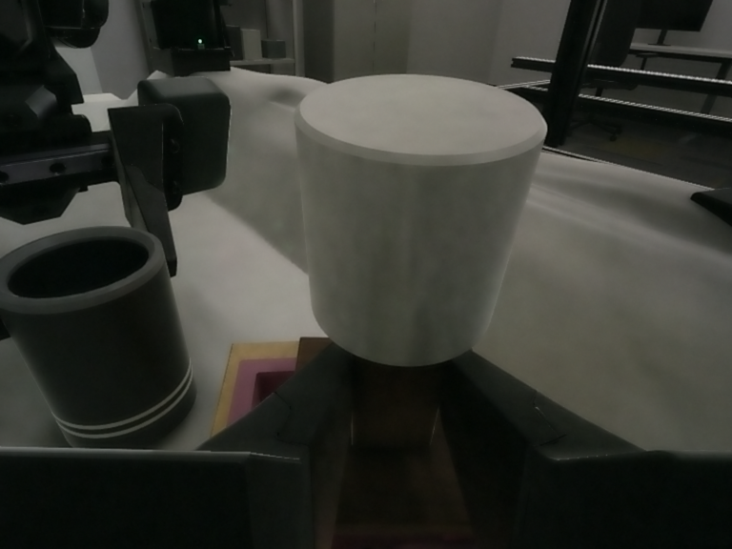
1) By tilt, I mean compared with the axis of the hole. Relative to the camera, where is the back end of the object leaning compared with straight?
Toward the camera

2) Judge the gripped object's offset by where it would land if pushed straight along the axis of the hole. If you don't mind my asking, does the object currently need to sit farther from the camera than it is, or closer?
closer

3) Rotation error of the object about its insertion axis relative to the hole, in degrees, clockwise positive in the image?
+6

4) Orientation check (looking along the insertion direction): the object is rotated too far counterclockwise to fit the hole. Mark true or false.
False

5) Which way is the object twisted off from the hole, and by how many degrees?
Clockwise, 6°

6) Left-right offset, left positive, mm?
-12.3 mm

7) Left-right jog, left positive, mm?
12.3 mm
